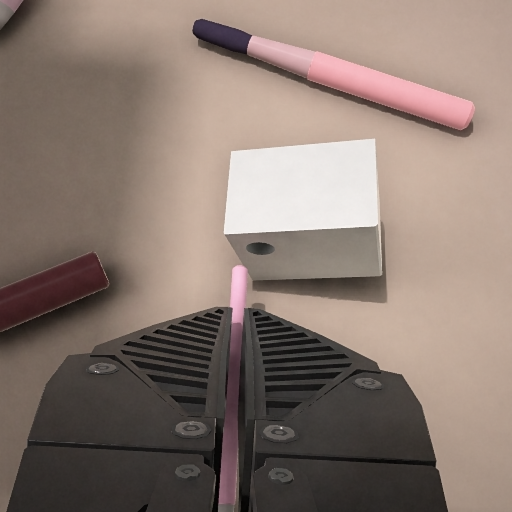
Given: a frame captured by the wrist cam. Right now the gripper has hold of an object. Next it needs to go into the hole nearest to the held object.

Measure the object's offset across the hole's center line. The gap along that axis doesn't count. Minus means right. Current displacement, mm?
5.4 mm
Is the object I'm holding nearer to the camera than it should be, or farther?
It's farther than it should be.
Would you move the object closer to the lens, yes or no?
Yes
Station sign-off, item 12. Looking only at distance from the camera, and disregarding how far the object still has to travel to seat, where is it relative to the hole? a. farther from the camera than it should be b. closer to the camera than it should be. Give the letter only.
a
